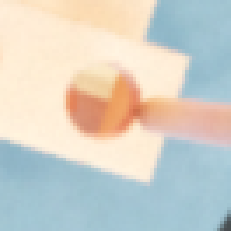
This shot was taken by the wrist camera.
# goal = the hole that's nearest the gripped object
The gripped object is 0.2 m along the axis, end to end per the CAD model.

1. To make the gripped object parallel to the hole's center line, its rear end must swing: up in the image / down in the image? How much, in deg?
Up, 0.2 degrees
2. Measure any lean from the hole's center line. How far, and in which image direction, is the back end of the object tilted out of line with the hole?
3.6° to the right
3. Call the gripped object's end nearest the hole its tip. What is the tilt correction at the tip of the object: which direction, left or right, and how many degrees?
Right, 3.6°
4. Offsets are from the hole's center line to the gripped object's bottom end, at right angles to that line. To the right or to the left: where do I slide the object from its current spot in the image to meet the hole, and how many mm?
To the left, 1.8 mm
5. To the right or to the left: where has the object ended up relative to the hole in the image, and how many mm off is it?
To the right, 1.8 mm
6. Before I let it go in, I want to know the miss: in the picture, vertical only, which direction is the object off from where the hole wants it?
Down
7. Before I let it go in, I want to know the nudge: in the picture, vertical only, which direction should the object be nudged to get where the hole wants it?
Up
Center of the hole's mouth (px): [104, 100]
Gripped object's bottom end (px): [138, 112]
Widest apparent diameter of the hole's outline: 76 px
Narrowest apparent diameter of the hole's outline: 73 px
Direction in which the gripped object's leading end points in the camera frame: [-0.43, 0.04, 0.90]
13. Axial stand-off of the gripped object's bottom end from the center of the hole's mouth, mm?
Hard to tell from nearly end-on: probably 4 to 31 mm. A look from the side would help.
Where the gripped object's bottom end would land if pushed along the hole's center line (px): [114, 107]
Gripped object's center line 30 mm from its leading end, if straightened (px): [192, 121]
